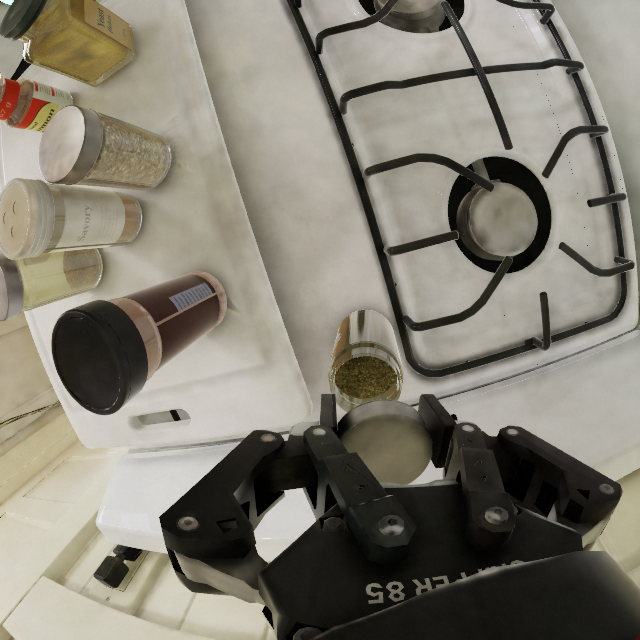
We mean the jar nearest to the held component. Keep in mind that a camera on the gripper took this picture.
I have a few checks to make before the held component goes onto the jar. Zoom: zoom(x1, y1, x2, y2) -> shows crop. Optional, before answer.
zoom(310, 320, 490, 500)
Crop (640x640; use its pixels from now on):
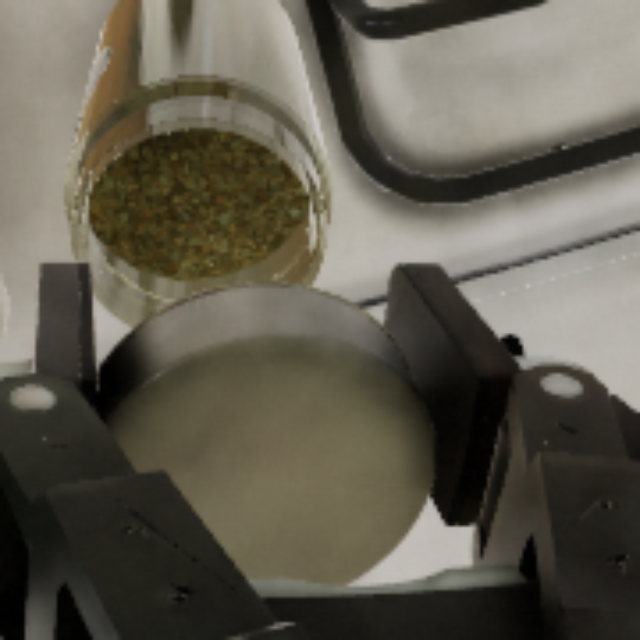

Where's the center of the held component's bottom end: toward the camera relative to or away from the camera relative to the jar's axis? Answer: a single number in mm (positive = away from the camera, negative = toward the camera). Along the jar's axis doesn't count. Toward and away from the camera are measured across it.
11.3

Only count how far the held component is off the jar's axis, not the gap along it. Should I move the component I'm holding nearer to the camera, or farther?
I should move it nearer.

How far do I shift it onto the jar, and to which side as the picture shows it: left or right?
7.2 mm to the left

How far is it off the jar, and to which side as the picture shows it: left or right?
7.2 mm to the right

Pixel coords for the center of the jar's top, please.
x=198, y=238

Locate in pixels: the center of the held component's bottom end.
x=249, y=427

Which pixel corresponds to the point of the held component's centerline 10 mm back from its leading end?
x=259, y=471

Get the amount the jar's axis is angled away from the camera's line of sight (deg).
28°

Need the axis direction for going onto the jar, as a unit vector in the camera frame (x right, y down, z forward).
[0.14, -0.28, 0.95]

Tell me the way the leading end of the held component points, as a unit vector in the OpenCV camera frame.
[0.03, -0.24, 0.97]

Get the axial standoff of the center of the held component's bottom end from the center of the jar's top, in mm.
34.3 mm

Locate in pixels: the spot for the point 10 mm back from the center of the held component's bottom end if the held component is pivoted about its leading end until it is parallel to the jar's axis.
x=251, y=474

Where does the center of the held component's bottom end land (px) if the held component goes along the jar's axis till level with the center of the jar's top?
x=244, y=299

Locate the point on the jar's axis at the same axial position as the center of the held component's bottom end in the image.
x=195, y=359
